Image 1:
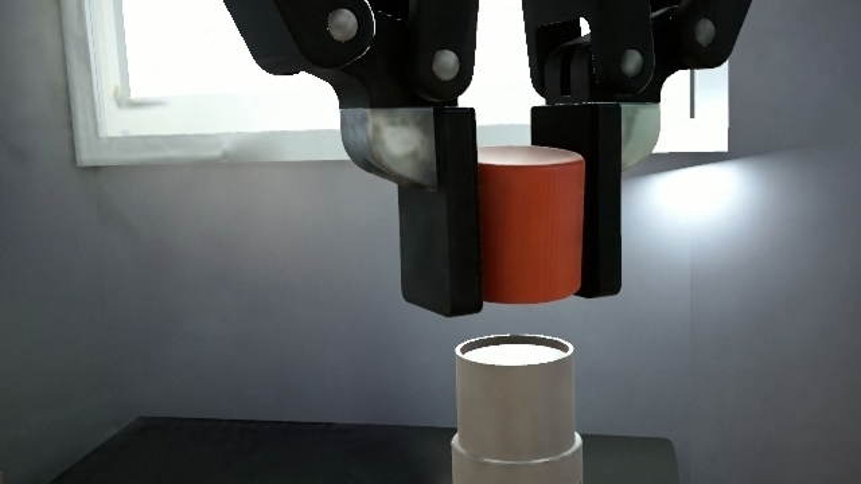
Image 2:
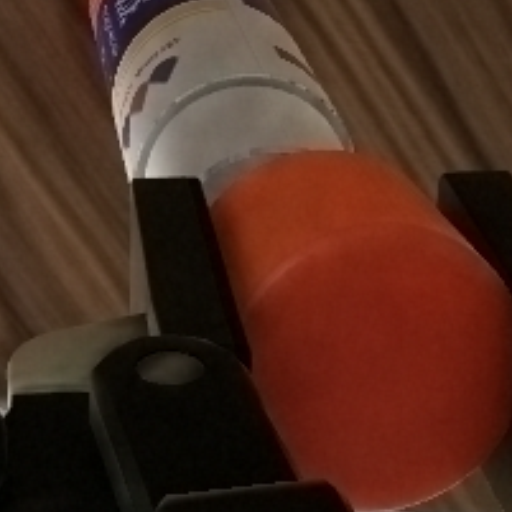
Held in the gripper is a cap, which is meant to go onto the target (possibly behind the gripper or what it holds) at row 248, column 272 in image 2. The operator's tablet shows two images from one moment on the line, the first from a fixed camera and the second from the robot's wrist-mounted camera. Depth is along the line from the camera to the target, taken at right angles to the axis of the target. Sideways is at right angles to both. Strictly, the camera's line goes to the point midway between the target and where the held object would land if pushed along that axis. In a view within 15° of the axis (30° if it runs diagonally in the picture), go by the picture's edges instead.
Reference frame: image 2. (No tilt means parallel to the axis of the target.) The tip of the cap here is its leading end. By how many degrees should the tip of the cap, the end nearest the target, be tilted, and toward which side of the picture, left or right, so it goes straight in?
3° to the right
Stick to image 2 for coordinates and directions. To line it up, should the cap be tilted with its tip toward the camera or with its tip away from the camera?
Tilt it 6° with its tip toward the camera.
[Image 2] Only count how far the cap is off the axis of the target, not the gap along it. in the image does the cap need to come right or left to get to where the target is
left
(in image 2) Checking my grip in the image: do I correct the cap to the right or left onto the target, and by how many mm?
Left, 3.0 mm
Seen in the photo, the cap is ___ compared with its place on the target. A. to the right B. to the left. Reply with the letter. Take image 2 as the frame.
A
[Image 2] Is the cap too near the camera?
Yes
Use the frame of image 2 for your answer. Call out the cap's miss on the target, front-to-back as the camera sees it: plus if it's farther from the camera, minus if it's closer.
-1.9 mm
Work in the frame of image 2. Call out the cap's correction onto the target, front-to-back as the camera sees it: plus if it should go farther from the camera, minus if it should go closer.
+1.9 mm
